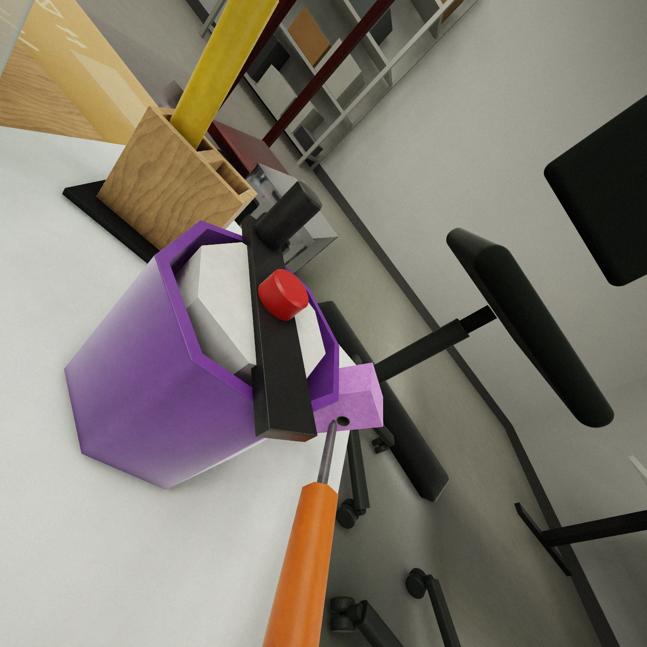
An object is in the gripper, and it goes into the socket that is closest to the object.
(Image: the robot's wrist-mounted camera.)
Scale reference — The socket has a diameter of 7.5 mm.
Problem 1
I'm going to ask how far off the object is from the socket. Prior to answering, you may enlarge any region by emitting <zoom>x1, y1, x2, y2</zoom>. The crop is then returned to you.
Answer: <zoom>290, 370, 390, 470</zoom>
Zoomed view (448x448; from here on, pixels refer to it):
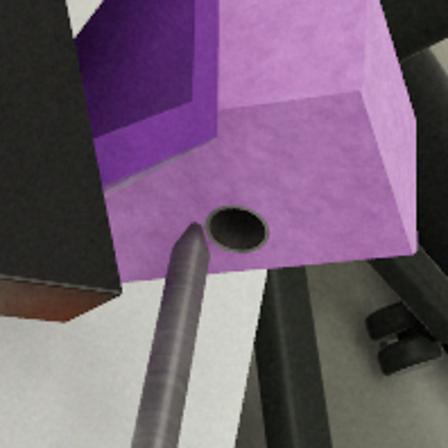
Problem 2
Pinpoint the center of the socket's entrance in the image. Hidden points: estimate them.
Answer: (237, 229)
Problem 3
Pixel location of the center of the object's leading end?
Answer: (196, 226)
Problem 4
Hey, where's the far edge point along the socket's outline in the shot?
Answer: (233, 249)
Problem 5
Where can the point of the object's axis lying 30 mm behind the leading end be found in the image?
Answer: (158, 423)
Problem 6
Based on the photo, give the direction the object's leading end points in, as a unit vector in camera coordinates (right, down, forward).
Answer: [0.17, -0.42, 0.89]
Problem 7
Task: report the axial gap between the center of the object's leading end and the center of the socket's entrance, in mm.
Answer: 2.5 mm
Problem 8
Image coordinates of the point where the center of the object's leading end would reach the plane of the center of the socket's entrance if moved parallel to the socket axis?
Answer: (198, 211)
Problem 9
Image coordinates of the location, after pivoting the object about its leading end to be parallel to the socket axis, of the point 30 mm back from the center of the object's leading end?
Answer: (156, 431)
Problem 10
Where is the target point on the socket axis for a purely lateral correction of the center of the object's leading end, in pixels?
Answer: (234, 244)
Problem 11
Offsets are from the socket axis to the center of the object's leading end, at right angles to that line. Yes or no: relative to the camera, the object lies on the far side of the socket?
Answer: No
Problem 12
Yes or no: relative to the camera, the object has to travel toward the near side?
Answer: No
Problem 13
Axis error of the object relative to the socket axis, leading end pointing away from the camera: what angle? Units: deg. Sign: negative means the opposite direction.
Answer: +3
